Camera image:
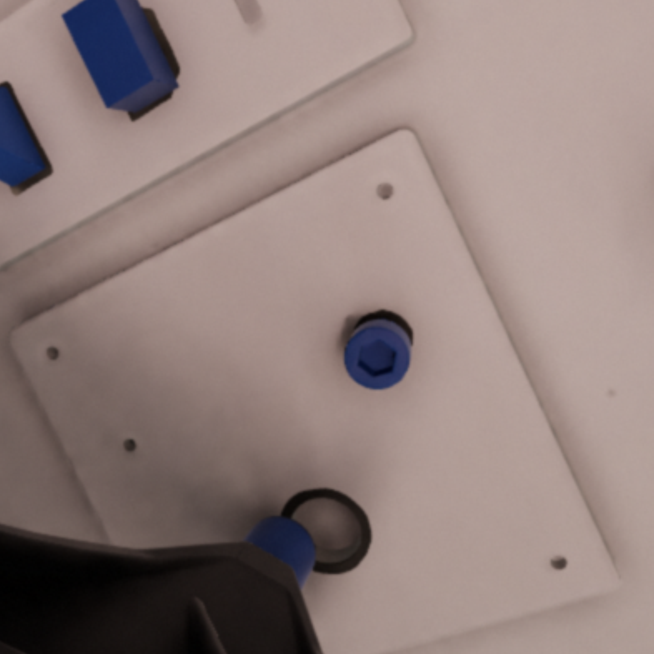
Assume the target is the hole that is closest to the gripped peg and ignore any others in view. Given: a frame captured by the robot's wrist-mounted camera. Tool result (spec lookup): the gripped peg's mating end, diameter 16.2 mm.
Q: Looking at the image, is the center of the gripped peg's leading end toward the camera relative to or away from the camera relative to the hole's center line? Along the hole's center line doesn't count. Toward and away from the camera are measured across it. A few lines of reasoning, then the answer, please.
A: Leading end at (281, 549), hole at (325, 531)
Gap along the axis ≈ 11.0 mm
Pushed straight in, it lands at (290, 527)
Its miss has a component of 10.2 px away from the camera
Scale that way ≈ 3.76 px/mm
Offset = 10.2 / 3.76 = 2.7 mm
=> away
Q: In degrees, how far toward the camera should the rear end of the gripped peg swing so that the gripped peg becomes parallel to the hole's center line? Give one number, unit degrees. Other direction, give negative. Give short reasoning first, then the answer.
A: If it were straight, the gripped peg would be seen about 30° from end-on
It's seen about 27° from end-on
Its rear end leans 30 - 27 = 3° toward the camera, so its leading end points away from the camera
=> -3
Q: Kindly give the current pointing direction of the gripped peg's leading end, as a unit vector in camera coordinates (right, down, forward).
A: [0.33, -0.12, 0.94]
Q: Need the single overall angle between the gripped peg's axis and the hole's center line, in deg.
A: 5 degrees
